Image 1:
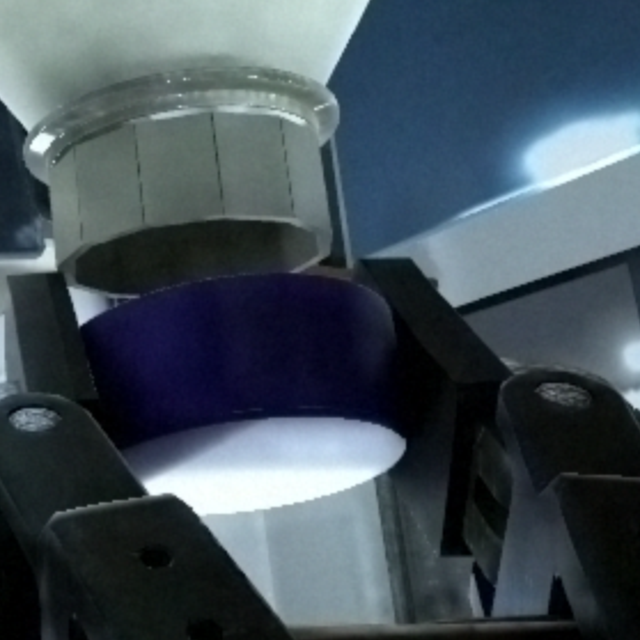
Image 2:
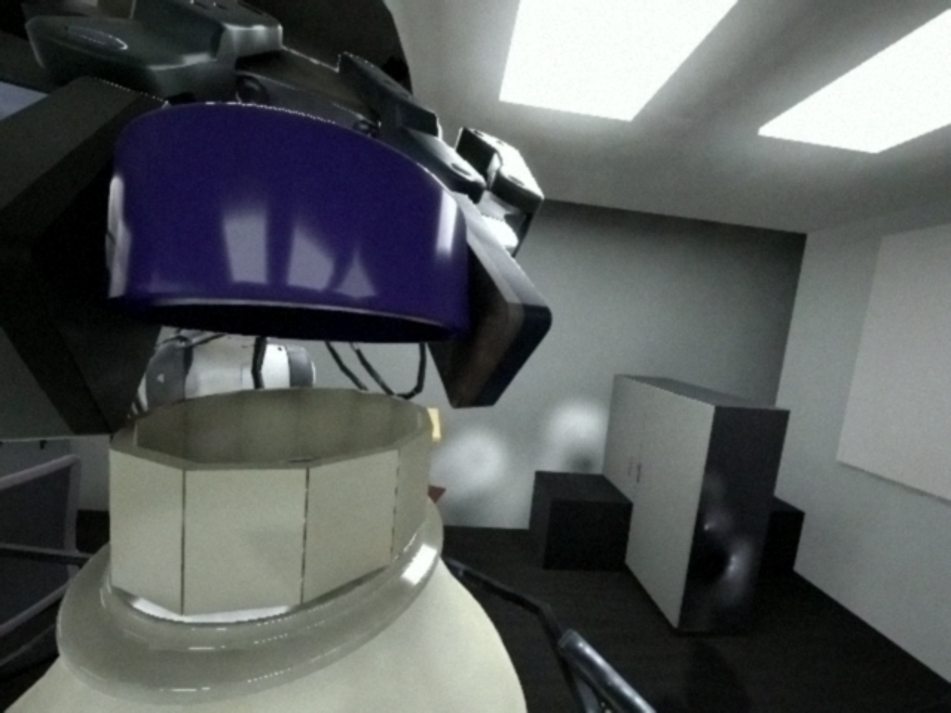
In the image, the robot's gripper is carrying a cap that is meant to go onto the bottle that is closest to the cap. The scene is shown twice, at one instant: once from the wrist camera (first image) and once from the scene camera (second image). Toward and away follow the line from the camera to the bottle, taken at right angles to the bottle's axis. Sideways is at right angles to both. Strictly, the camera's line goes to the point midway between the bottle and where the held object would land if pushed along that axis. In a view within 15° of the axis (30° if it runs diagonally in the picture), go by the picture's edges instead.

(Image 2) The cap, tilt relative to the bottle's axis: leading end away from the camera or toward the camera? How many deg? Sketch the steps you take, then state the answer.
If it were straight, the cap would be seen about 86° from end-on
It's seen about 95° from end-on
Its tail end leans 95 - 86 = 9° away from the camera, so its leading end points toward the camera
Answer: toward, 9°
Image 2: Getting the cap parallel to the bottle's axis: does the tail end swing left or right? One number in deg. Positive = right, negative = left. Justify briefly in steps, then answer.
Leading end at (323, 333)
10 mm back along its center line: (325, 262)
If it were straight, that would be at (327, 260)
The difference has a component of 1.8 px left
At about 8.1 px/mm, that's 1.8 / 8.1 = 0.2 mm
Its tail end leans asin(0.2 / 10) = 1° that way, so its leading end points right
Answer: 1
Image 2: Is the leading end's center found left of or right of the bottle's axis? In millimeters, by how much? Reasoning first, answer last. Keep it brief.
Leading end at (323, 333), bottle at (303, 412)
Gap along the axis ≈ 10.8 mm
Pushed straight on, it lands at (319, 409)
Its miss has a component of 15.5 px right
Scale that way ≈ 8.09 px/mm
Offset = 15.5 / 8.09 = 1.9 mm
Answer: right, 1.9 mm
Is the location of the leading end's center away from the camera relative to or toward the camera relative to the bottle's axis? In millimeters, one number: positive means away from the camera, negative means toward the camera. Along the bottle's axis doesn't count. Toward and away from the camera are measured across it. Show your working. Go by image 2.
Image 2: leading end at (323, 333), bottle at (303, 412)
Image 1: leading end at (221, 340), bottle at (194, 261)
Let g be the gap along the axis, d the offset away from image 2's camera, and s the offset to the right in image 2
s ≈ 1.9 mm
In image 2 it looks 10.7 mm out along the axis: 0.96 g + 0.28 d - 0.01 s = 10.7
In image 1 it looks 10.2 mm out along the axis: 0.96 g - 0.27 d + 0.08 s = 10.2
Solving: g = 10.8 mm, d = 1.2 mm
Answer: 1.2
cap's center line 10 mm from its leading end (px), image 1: (232, 416)
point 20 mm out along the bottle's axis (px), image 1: (212, 416)
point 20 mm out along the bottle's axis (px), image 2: (310, 262)
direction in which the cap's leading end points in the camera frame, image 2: [-0.01, 1.00, -0.04]
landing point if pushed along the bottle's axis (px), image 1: (211, 258)
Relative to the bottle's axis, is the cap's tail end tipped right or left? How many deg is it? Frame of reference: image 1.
right, 1°
